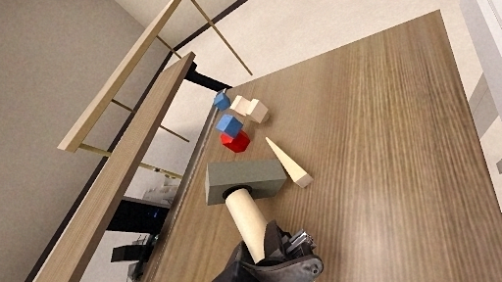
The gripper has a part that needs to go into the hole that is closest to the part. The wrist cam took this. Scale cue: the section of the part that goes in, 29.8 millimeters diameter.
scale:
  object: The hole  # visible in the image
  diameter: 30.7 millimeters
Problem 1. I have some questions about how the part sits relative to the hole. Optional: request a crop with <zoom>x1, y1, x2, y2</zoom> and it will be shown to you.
<zoom>170, 160, 270, 260</zoom>
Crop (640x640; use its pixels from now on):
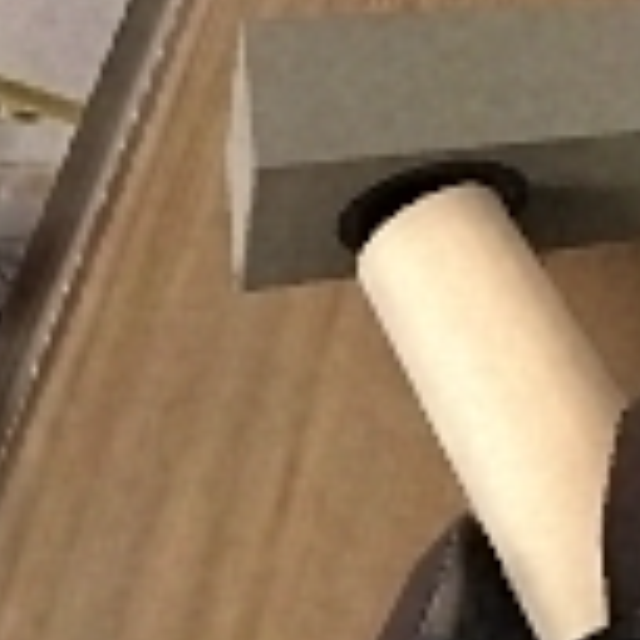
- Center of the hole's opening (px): (435, 213)
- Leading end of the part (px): (428, 234)
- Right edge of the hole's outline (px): (513, 193)
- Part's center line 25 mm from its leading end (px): (492, 349)
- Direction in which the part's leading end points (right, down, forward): [-0.50, -0.60, 0.62]
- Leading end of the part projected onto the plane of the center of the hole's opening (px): (424, 212)
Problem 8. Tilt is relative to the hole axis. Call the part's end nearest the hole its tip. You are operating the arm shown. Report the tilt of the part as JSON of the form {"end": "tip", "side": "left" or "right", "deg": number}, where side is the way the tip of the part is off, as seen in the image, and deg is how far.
{"end": "tip", "side": "left", "deg": 16}
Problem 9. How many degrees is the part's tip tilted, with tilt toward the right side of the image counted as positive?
-16°
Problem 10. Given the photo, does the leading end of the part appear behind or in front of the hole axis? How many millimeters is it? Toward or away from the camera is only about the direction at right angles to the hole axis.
Hard to tell from this view: probably between 10 mm in front and 1 mm behind. A closer look or another angle would help.
